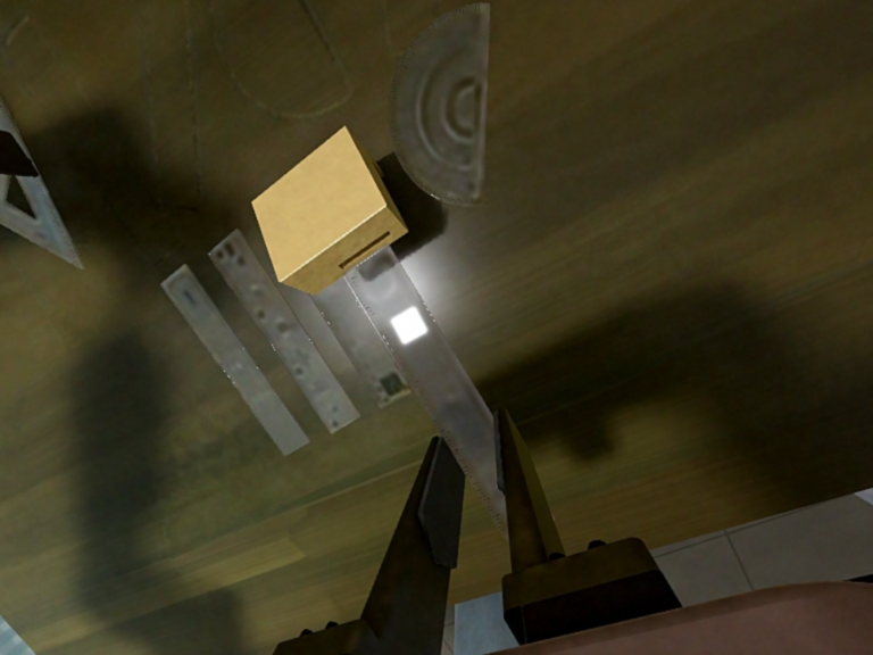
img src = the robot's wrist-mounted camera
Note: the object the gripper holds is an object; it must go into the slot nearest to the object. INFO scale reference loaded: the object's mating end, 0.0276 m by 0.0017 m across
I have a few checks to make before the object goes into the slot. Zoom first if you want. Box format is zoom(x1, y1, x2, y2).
zoom(220, 140, 510, 430)
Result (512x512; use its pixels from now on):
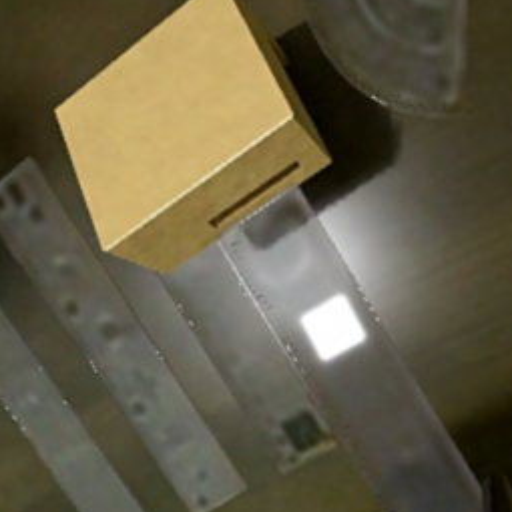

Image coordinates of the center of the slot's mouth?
[255, 196]

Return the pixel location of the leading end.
[254, 208]

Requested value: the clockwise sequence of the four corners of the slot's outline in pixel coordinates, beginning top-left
[206, 222], [296, 160], [304, 168], [217, 229]

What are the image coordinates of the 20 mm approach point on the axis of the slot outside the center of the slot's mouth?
[282, 254]

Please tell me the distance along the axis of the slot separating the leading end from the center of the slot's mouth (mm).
3.4

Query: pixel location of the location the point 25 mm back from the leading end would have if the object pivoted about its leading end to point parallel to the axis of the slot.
[289, 283]

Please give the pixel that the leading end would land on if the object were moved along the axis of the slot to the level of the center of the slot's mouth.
[250, 199]

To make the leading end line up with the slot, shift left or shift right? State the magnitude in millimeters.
1.6 mm right

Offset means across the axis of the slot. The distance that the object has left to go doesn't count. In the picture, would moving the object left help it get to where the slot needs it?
No

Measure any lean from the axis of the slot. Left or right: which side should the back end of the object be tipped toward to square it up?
Left

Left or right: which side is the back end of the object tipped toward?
Right

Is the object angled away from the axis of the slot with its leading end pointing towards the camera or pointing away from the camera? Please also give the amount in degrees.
19° towards

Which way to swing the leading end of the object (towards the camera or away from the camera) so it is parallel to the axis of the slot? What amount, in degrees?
19° away

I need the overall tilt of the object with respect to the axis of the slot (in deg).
20
